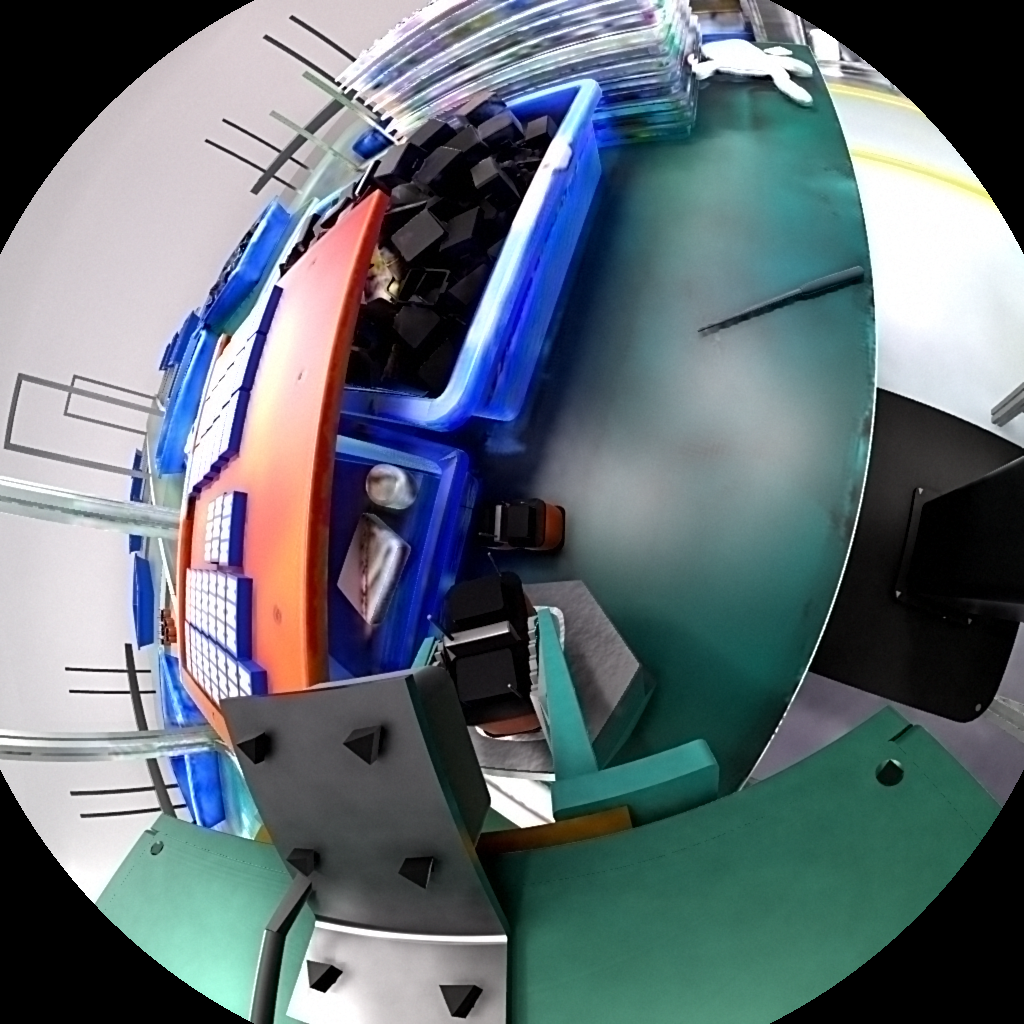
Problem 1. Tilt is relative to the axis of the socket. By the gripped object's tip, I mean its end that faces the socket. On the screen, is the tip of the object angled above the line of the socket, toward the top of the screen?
Yes
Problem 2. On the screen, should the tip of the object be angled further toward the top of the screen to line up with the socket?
No
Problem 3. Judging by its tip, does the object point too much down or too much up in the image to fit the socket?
up
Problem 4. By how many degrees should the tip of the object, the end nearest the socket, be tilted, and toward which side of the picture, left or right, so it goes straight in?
3° to the right
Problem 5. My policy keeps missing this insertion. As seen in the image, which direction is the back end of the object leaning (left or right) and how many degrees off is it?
Right, 3 degrees
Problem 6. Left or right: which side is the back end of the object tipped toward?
Right
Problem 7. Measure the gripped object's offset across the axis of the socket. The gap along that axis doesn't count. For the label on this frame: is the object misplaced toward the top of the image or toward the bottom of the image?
Bottom
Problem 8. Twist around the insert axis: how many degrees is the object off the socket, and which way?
15°, counterclockwise
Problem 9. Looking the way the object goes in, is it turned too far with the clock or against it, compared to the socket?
Against it
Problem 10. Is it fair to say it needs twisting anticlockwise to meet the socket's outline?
No
